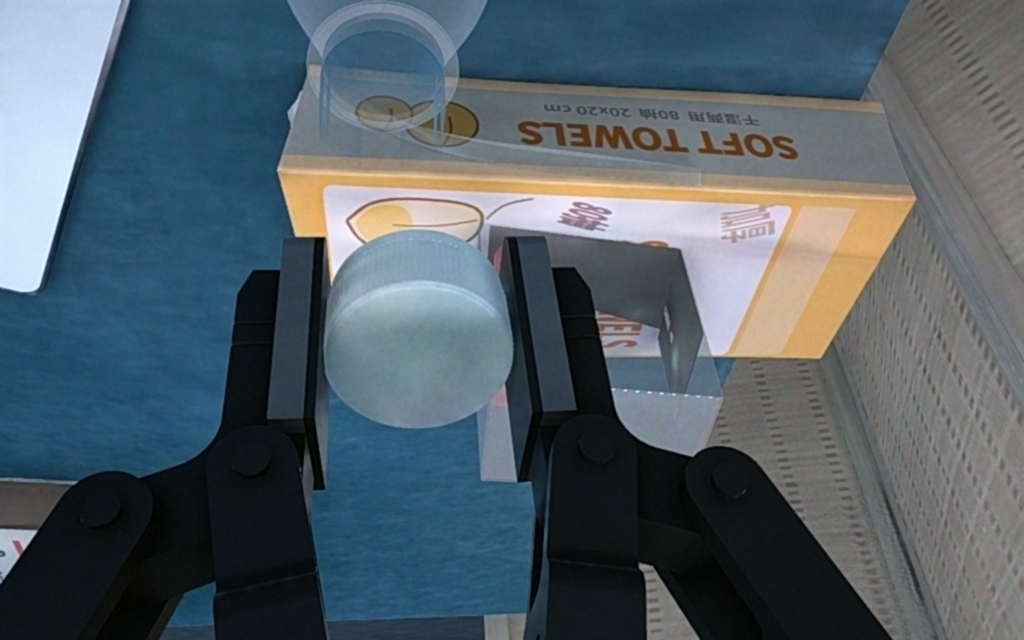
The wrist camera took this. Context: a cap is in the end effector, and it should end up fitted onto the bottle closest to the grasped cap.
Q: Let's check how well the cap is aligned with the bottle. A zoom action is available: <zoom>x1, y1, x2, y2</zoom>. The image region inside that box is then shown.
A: <zoom>140, 10, 700, 570</zoom>
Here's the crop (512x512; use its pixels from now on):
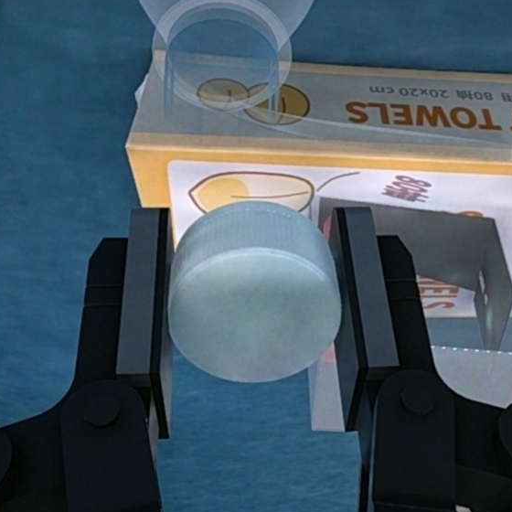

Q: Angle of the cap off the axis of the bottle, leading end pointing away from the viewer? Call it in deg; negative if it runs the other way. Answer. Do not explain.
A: +14

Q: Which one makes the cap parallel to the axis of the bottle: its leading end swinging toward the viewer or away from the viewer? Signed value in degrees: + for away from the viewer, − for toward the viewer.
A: -14

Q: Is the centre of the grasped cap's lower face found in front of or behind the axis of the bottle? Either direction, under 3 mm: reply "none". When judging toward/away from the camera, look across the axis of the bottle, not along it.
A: Behind

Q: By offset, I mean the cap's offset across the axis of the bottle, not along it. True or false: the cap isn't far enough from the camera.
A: False

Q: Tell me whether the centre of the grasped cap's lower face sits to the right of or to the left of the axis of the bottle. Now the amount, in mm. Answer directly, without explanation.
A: Right, 6.7 mm

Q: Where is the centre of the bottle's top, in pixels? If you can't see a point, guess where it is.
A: (221, 104)

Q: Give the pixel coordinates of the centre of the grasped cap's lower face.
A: (253, 267)

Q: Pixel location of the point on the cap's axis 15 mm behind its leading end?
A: (255, 316)

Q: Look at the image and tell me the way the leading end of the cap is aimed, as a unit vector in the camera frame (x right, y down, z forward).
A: [-0.11, -0.60, 0.79]

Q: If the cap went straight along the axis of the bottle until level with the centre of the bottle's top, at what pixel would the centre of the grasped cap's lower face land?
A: (252, 137)

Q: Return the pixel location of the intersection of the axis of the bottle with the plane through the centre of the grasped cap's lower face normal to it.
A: (218, 236)

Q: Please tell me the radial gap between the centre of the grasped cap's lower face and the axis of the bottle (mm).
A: 11.0 mm
